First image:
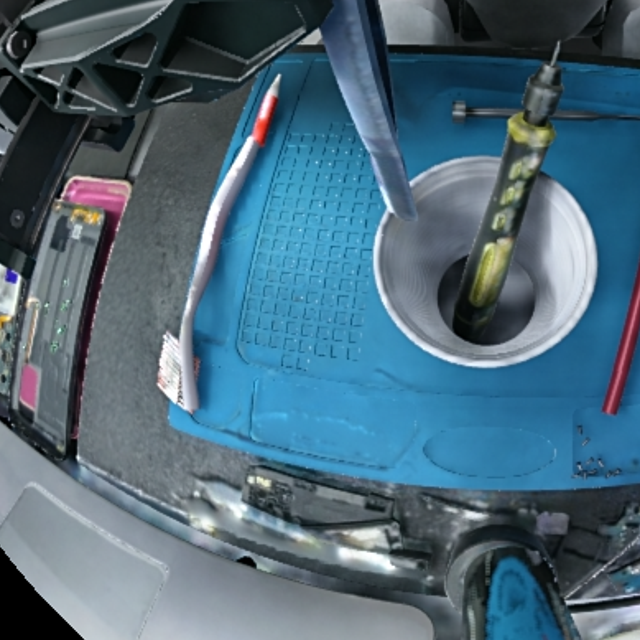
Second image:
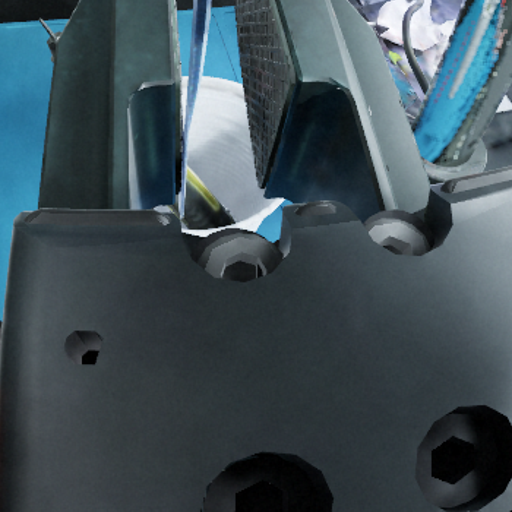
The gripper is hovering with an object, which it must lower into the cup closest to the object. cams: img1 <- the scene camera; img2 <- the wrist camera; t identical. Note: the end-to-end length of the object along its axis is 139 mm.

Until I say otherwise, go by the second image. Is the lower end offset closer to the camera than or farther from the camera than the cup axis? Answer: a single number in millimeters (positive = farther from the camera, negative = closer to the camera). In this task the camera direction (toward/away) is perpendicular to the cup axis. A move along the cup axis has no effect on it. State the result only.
-26.8
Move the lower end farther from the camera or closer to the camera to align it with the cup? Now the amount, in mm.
Farther, 26.8 mm
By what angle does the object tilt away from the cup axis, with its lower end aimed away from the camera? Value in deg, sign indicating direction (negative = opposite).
-1
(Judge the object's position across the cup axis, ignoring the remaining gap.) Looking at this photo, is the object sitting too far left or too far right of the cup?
It's sitting too far left.
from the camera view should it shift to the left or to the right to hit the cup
to the right
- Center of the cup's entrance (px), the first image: (485, 252)
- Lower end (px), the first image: (406, 218)
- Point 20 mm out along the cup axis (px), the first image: (486, 228)
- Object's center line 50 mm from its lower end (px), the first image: (376, 129)
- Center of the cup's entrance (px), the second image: (195, 145)
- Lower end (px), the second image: (181, 208)
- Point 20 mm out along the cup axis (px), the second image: (197, 104)
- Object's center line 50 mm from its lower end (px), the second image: (185, 89)
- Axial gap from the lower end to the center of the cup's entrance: 1.6 mm
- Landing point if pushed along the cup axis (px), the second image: (181, 211)
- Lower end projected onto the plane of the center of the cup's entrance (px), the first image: (406, 220)
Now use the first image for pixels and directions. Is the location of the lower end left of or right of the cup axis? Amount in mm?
Left, 22.1 mm
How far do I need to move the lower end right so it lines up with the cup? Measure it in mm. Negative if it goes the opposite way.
22.1
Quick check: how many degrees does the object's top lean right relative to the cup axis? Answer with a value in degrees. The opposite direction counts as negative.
1
